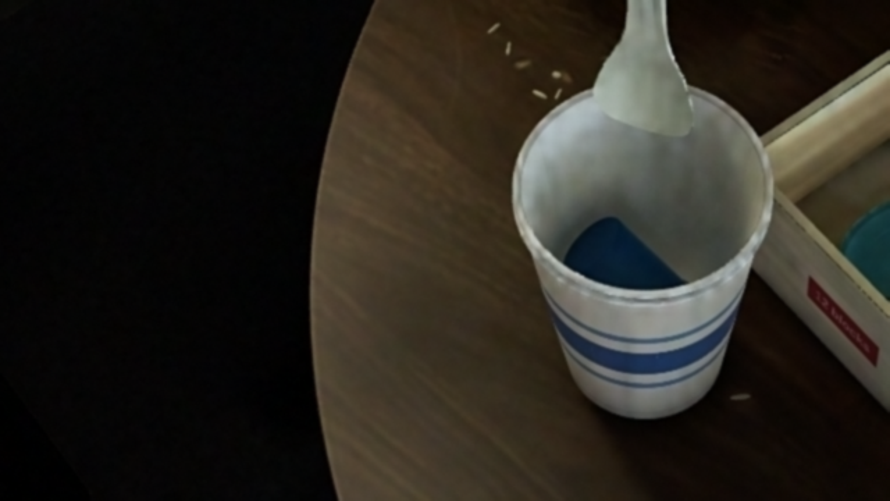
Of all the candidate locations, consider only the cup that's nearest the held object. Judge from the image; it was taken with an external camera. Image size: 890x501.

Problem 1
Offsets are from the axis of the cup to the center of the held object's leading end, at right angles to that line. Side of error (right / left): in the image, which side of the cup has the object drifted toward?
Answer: Right
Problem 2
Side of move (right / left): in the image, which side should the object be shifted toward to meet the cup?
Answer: Left
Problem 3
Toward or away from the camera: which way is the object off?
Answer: Away from the camera
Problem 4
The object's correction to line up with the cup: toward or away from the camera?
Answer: Toward
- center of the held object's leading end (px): (649,129)
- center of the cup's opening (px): (642,185)
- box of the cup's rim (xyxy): [520, 85, 765, 289]
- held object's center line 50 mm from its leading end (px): (647,37)
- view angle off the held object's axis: 34.6 deg
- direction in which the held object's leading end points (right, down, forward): [0.09, 0.52, 0.85]
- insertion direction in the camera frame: [0.08, 0.52, 0.85]
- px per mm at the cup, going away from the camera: 2.5
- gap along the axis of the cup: 0.028 m
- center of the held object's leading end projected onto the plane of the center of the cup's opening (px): (649,176)
